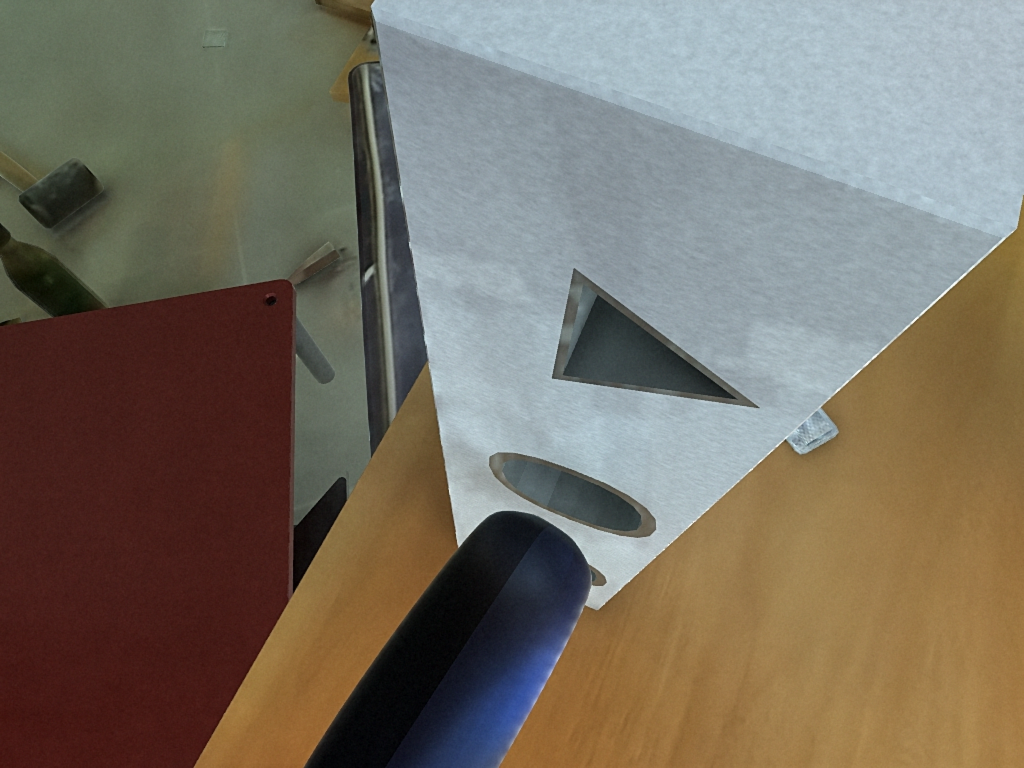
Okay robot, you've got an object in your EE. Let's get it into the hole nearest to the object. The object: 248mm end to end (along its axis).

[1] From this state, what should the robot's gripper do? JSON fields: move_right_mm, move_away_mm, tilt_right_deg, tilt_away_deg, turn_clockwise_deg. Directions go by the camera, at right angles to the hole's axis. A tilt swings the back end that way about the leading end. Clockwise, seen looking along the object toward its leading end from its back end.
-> {"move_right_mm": 1.0, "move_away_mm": 4.9, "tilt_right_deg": 10, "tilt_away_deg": -2, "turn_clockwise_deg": 0}
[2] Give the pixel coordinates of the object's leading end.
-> (552, 529)
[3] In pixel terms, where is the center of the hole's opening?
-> (570, 496)
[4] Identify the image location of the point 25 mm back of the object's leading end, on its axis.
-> (489, 630)
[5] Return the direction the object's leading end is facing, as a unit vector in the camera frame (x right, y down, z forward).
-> [0.54, -0.78, 0.31]
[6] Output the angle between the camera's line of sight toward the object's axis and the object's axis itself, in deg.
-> 79
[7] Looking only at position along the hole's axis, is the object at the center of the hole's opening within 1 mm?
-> no
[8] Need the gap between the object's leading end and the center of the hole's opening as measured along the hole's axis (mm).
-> 9.8
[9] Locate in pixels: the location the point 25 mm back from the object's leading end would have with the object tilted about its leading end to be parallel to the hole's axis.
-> (507, 640)
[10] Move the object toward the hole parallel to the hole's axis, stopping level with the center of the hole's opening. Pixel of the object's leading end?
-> (568, 489)
